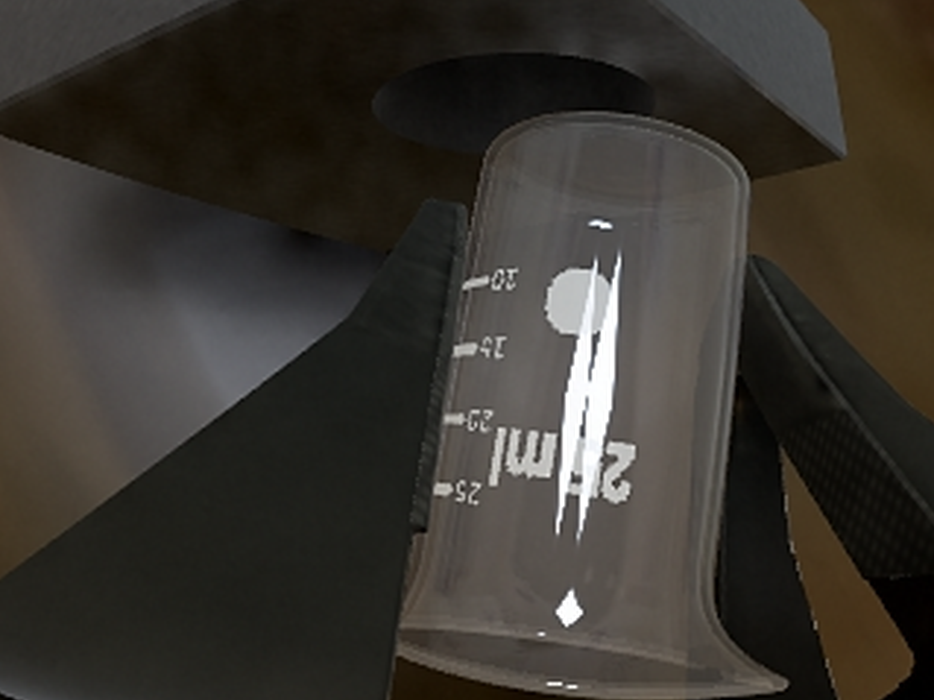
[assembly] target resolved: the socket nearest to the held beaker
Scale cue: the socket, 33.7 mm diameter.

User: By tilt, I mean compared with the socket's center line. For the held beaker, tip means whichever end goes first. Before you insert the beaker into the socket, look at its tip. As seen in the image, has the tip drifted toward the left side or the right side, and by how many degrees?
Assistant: The right side, 11 degrees
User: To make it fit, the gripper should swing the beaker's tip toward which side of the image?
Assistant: Left
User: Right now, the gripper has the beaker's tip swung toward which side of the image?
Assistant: Right
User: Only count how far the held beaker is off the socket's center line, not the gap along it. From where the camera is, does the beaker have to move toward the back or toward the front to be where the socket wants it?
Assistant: front
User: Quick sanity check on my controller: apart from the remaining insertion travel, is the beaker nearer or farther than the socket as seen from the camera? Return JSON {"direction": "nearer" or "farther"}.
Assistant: {"direction": "farther"}
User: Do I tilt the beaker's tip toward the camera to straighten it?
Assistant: Yes.
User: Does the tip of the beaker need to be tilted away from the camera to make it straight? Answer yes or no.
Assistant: no
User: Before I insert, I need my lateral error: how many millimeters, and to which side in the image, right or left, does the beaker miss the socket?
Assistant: 12 mm, right
